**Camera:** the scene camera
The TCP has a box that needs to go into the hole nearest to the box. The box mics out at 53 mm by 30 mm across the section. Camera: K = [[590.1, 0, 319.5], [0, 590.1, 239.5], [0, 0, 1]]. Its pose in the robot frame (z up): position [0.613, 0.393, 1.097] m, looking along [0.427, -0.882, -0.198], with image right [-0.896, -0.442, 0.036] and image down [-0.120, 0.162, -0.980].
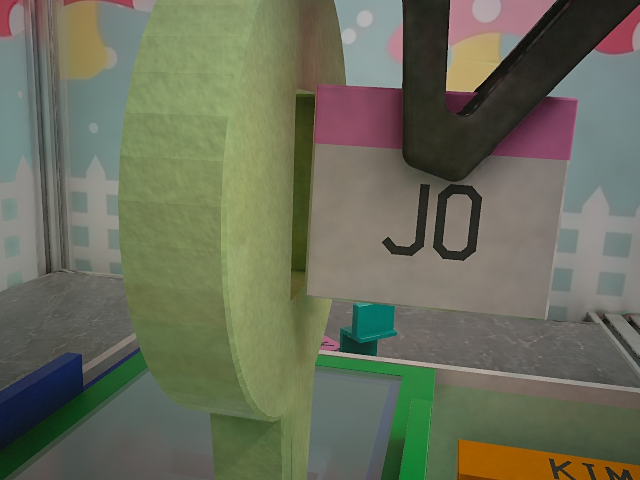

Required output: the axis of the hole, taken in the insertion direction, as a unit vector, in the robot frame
[0.97, 0.23, 0.00]
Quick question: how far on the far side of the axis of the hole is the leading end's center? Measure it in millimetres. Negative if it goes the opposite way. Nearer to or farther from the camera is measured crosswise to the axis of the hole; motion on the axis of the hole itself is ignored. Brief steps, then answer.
Leading end at (318, 188), hole at (307, 192)
Gap along the axis ≈ 3.7 mm
Pushed straight in, it lands at (305, 187)
Its miss has a component of 2.8 px toward the camera
Scale that way ≈ 0.87 px/mm
Offset = 2.8 / 0.87 = 3.2 mm
So: -3.2
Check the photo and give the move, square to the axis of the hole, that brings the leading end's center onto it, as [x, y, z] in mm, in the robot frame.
[0.7, -3.0, -1.6]
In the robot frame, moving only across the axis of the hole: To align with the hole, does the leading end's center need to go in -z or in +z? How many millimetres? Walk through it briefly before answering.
Move down in the image ≈ 1.2 mm, along [-0.03, 0.12, -0.99]
Move away from the camera ≈ 3.2 mm, along [0.23, -0.97, -0.12]
z: 1.2 × -0.99 + 3.2 × -0.12 = -1.6 mm
So: -z, 1.6 mm
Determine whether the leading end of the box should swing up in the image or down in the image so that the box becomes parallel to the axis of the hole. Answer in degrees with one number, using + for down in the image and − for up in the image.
1
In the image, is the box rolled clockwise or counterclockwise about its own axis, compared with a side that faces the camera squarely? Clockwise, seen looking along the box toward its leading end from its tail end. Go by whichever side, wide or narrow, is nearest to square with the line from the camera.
Counterclockwise
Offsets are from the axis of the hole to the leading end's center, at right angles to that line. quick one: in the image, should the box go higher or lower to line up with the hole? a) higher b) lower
b
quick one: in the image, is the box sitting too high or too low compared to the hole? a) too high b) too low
a
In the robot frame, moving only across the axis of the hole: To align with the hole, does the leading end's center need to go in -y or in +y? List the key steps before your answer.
Move down in the image ≈ 1.2 mm, along [-0.03, 0.12, -0.99]
Move away from the camera ≈ 3.2 mm, along [0.23, -0.97, -0.12]
y: 1.2 × 0.12 + 3.2 × -0.97 = -3.0 mm
So: -y
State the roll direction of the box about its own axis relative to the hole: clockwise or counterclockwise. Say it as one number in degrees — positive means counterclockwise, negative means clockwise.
0
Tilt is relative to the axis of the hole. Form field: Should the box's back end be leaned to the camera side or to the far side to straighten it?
The back end should be leaned 4° to the camera side.
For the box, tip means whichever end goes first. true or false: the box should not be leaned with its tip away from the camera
false
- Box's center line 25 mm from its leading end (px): (411, 195)
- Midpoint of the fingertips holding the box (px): (428, 159)
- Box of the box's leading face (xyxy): [303, 83, 332, 297]
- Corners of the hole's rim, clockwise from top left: (295, 88), (323, 94), (317, 272), (290, 301)
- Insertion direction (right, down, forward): [-0.97, -0.08, 0.21]
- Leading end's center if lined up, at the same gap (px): (320, 192)
